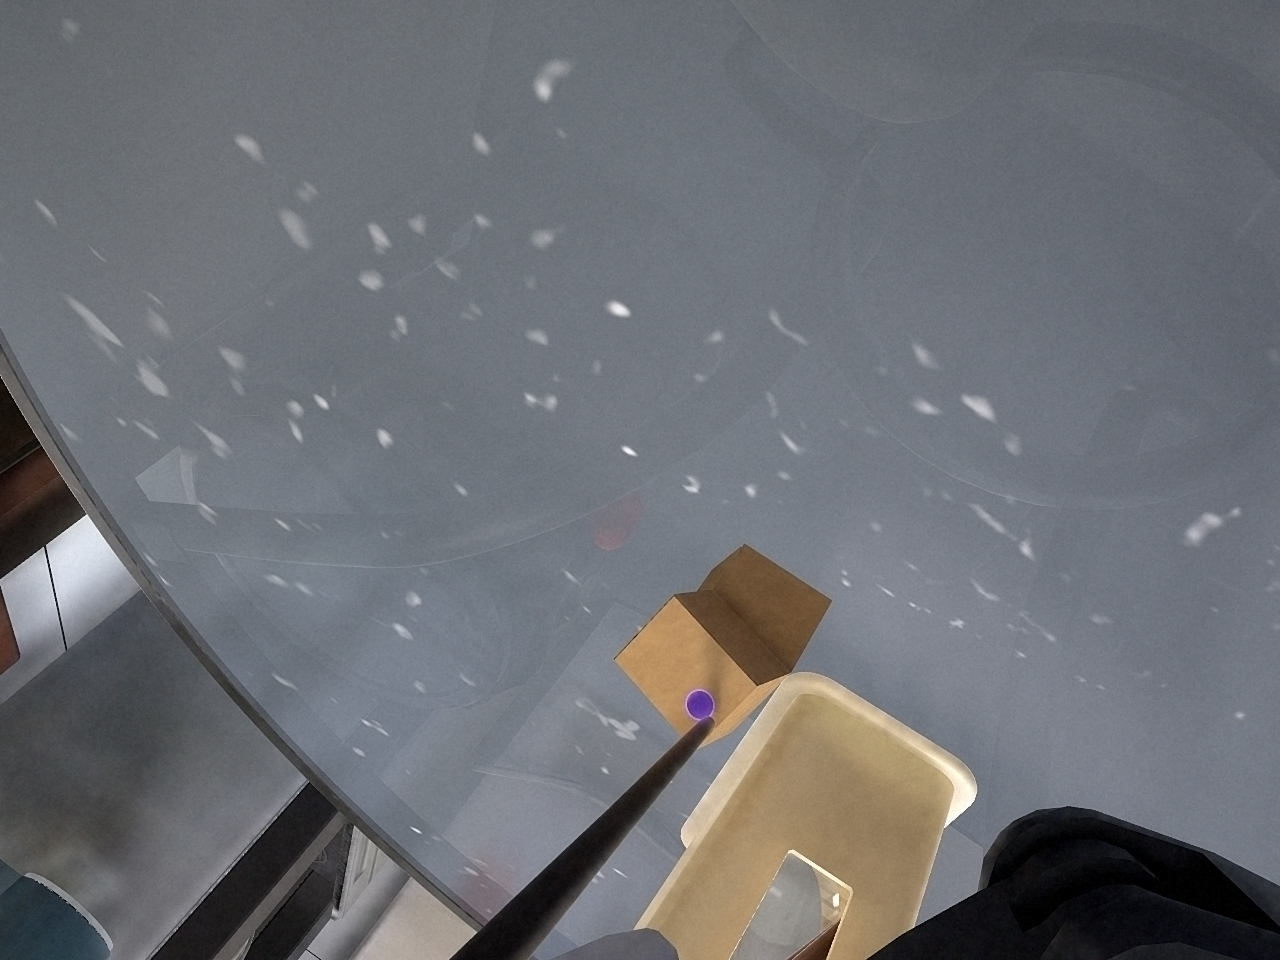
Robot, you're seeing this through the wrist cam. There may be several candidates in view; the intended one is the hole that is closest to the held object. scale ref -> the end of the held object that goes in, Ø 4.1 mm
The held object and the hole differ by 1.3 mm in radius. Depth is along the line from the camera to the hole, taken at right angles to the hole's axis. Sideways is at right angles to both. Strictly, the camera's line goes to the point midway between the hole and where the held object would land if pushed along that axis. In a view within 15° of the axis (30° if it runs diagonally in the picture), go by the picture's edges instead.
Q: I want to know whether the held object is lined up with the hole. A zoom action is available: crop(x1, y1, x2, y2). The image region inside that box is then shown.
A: crop(650, 670, 750, 770)
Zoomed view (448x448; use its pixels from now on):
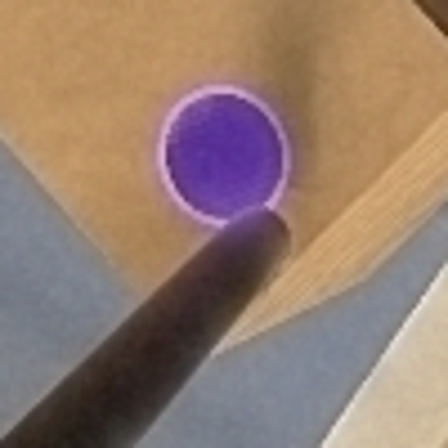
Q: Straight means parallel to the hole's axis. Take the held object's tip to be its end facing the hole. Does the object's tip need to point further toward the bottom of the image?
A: Yes
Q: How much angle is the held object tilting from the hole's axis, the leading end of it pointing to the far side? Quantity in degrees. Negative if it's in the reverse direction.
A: 4
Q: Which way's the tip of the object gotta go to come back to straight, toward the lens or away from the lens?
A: Toward
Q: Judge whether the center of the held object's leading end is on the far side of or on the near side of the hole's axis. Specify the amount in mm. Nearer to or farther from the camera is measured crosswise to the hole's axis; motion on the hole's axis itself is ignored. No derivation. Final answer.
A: Near side, 1 mm
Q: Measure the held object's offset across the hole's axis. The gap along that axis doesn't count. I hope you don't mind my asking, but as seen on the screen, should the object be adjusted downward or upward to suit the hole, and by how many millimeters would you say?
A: Upward, 5 mm
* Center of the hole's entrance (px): (223, 156)
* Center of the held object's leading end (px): (261, 235)
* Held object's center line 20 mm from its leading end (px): (173, 332)
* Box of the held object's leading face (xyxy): [228, 202, 294, 269]
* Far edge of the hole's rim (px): (170, 178)
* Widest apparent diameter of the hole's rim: 127 px
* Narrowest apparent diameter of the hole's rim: 115 px
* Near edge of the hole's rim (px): (277, 133)
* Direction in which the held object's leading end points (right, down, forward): [0.28, -0.03, 0.96]
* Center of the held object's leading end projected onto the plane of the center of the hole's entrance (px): (278, 228)
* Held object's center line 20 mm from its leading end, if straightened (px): (127, 294)
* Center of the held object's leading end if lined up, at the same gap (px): (206, 163)
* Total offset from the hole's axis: 5 mm
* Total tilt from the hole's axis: 8 deg
